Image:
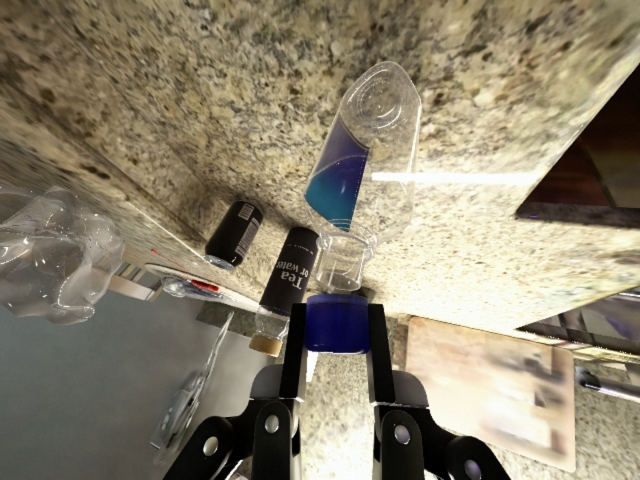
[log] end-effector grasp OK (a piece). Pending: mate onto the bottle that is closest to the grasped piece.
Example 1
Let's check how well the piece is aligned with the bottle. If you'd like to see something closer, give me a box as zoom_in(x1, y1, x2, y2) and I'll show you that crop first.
zoom_in(280, 220, 410, 350)
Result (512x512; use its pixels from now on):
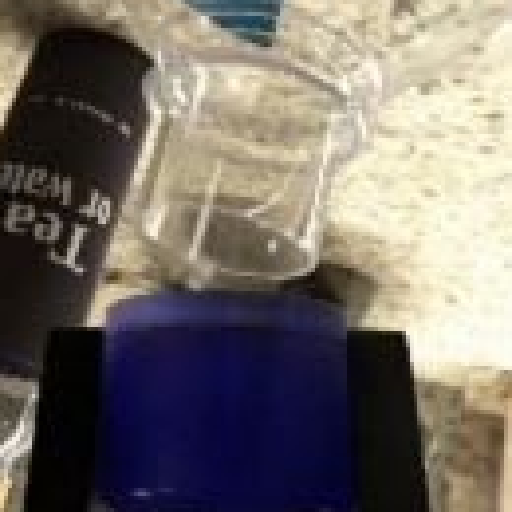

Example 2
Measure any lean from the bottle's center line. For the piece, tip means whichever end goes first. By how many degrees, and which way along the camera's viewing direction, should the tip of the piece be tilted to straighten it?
3° away from the camera

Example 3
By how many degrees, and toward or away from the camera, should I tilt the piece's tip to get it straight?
3 degrees, away from the camera.

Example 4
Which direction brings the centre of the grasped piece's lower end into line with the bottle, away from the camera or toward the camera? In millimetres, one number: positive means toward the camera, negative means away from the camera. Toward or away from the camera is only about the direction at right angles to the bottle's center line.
0.0

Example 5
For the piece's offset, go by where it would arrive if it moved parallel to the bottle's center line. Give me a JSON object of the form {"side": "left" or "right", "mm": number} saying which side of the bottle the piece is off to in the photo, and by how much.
{"side": "right", "mm": 2.6}

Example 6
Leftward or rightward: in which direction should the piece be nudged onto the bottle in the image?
Leftward
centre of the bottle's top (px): [222, 241]
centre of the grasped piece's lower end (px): [225, 315]
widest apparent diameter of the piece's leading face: 244 px
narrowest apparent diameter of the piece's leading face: 48 px
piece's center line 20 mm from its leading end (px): [225, 490]
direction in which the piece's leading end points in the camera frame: [0.04, -0.89, 0.45]
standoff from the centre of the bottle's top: 9.5 mm
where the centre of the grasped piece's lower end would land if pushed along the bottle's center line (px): [242, 246]
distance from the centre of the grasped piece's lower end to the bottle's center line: 2.6 mm
